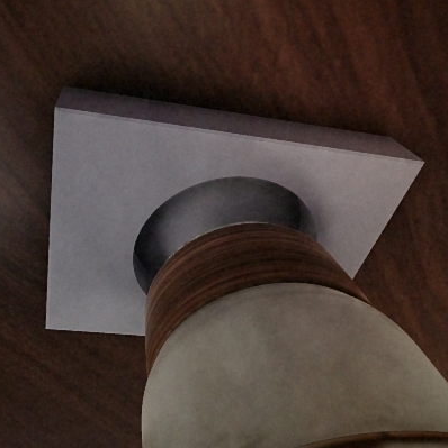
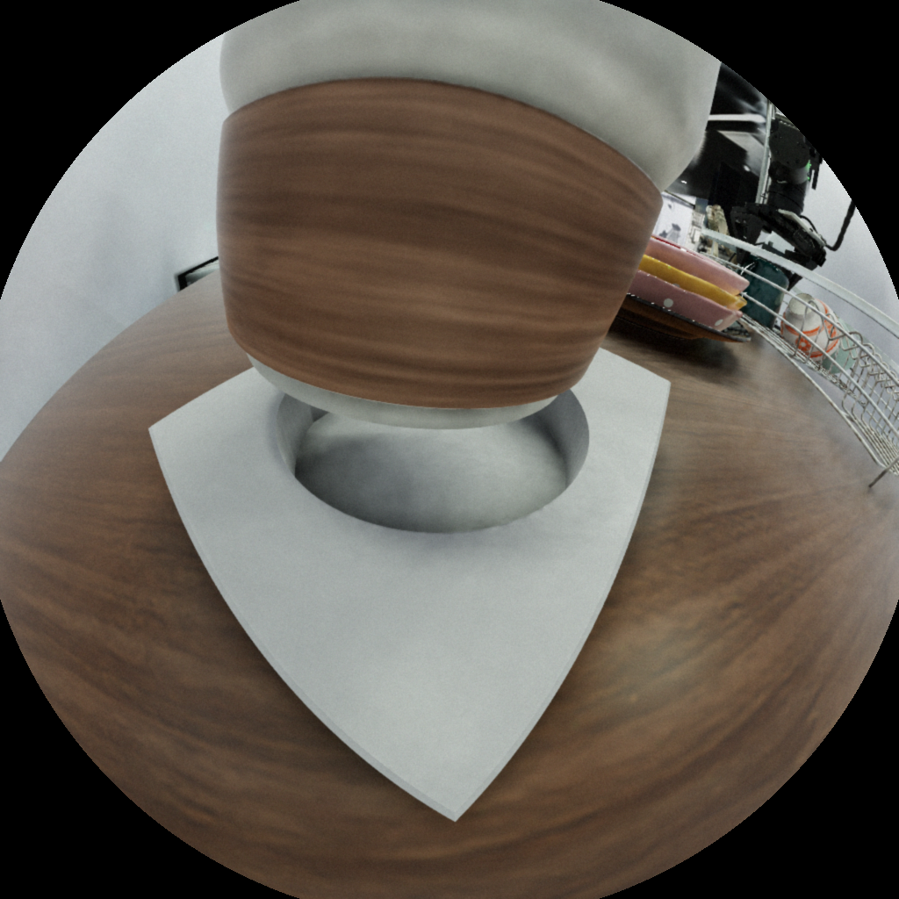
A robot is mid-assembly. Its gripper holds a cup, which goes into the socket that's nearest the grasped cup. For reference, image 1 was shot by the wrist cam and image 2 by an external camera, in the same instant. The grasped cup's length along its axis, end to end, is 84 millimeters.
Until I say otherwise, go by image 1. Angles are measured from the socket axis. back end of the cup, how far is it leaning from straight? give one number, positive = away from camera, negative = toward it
-8°
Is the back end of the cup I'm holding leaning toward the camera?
Yes.
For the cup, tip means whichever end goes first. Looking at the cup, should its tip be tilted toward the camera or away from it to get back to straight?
toward
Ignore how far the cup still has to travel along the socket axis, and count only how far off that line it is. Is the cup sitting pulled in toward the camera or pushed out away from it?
Pushed out away from the camera, 5.7 mm.
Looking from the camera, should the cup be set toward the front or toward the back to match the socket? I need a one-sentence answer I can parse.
It should be set toward the front.
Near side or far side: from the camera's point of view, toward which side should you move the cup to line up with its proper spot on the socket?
Near side
